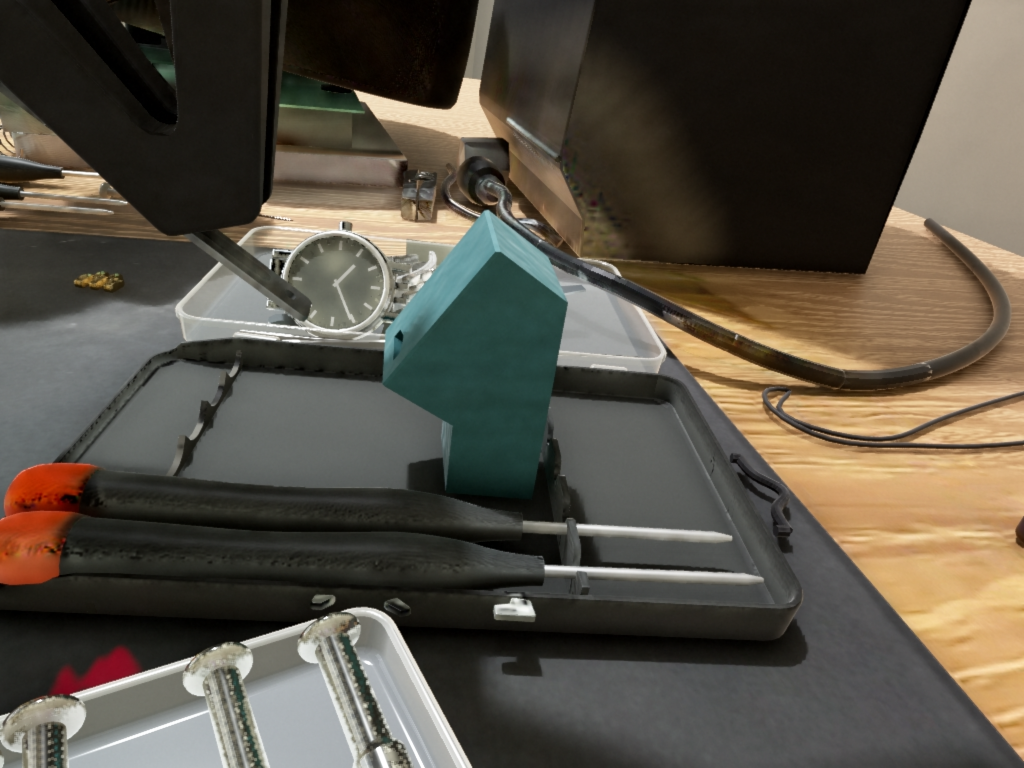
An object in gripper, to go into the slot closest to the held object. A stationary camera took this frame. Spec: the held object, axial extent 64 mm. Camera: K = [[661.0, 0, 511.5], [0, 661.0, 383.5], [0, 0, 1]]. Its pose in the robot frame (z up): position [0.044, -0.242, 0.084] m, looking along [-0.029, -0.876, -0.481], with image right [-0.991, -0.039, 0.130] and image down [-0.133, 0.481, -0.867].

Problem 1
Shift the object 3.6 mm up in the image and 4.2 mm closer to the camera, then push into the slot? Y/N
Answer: No. Swing the object's tail end 6 degrees down in the image and 2 degrees farther from the camera, pivoting on its leading end. Then make that move, and slide it straight in.
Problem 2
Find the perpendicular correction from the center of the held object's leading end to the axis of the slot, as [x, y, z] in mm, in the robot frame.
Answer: [-3.2, 1.9, 4.2]
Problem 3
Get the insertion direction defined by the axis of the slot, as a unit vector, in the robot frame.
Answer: [-0.82, -0.18, -0.54]
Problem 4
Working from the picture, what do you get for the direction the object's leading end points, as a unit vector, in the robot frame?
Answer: [-0.76, -0.17, -0.63]
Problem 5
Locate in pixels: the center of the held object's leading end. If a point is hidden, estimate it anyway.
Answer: (308, 312)
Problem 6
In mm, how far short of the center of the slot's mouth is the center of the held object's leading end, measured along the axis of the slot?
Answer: 14.9 mm
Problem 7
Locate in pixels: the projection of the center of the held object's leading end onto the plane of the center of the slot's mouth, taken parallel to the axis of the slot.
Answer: (382, 356)
